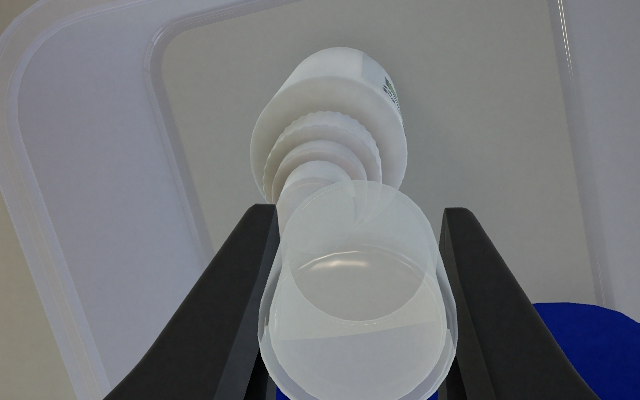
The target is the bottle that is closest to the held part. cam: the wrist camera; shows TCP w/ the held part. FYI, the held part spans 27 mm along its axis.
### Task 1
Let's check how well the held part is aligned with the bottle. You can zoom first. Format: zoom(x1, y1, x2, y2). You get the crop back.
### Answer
zoom(170, 40, 530, 400)
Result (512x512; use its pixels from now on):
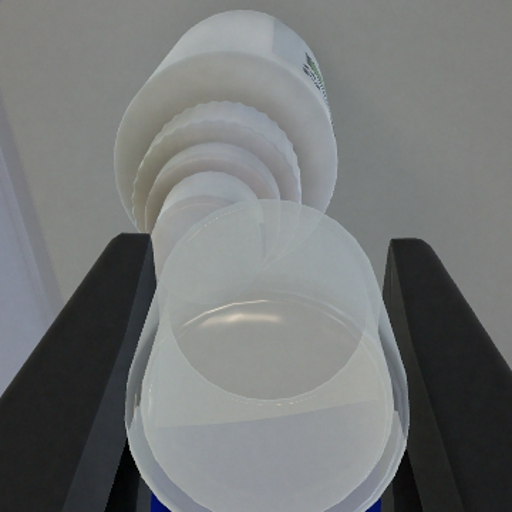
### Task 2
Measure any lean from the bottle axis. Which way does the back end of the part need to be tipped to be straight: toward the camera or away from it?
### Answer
The back end needs to be tipped away from the camera.
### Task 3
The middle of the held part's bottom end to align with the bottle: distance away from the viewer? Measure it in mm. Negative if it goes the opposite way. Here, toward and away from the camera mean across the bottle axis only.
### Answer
+3.4
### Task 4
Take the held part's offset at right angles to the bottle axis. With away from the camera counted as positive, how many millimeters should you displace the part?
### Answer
3.4 mm
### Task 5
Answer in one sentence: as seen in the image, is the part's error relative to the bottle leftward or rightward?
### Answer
Its error is rightward.
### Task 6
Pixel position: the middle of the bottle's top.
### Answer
[204, 253]
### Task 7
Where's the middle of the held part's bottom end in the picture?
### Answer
[267, 305]
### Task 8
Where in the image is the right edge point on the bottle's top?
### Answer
[261, 260]
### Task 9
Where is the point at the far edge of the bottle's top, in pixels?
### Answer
[198, 306]
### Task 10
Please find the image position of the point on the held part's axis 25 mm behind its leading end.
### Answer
[266, 413]
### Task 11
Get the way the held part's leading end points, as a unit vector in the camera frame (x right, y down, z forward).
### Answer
[0.05, -0.25, 0.97]
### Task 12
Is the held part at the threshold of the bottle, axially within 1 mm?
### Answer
No
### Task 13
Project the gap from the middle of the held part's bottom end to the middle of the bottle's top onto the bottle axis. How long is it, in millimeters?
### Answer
24.2 mm
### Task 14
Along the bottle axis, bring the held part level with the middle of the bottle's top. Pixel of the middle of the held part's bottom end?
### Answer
[270, 234]
